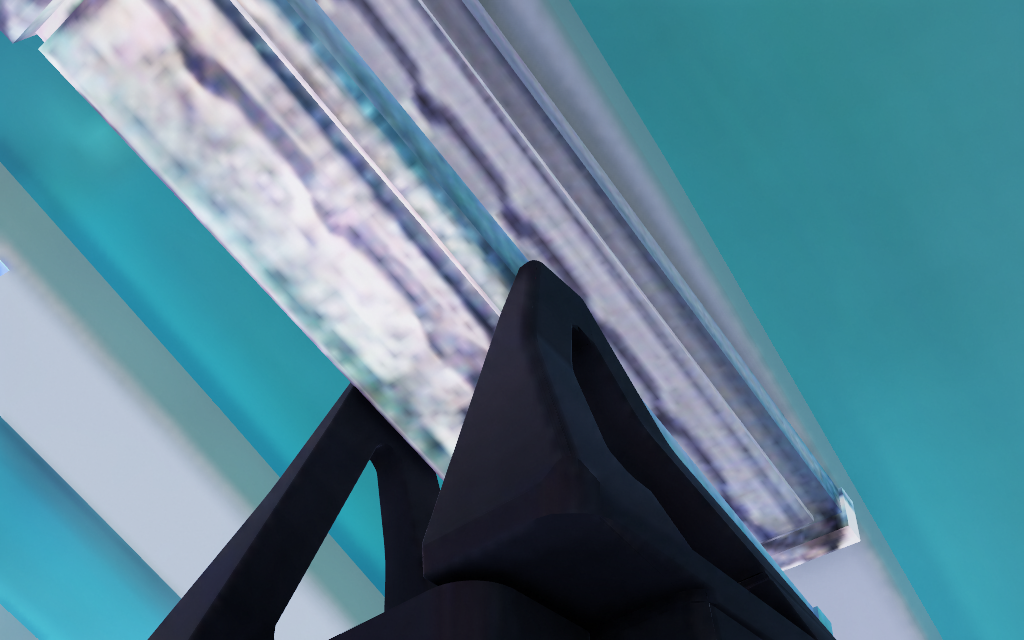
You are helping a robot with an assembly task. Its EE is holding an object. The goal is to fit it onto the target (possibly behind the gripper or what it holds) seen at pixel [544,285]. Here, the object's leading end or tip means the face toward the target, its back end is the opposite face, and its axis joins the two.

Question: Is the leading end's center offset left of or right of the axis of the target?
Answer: Left
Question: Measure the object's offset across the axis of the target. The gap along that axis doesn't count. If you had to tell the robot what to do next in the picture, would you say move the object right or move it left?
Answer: I'd say move it right.
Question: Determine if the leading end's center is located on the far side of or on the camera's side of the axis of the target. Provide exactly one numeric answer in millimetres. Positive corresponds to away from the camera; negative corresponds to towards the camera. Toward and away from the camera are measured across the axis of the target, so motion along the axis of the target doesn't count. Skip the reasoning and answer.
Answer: -0.2
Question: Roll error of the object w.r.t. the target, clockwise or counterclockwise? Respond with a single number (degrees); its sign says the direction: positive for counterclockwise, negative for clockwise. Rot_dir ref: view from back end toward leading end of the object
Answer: 1
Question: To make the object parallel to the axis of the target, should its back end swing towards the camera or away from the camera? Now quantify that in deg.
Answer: 1° away
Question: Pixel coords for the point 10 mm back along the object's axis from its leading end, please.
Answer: (464, 371)
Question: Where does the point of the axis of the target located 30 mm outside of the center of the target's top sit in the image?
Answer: (521, 362)
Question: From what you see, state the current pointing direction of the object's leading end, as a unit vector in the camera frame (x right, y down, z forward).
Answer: [0.17, -0.48, 0.86]
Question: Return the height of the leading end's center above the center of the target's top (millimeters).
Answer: 28.9
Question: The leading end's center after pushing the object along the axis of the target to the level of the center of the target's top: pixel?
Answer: (502, 271)
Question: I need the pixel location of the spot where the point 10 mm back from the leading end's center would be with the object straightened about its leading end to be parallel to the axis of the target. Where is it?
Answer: (464, 372)
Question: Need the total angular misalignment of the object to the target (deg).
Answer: 1
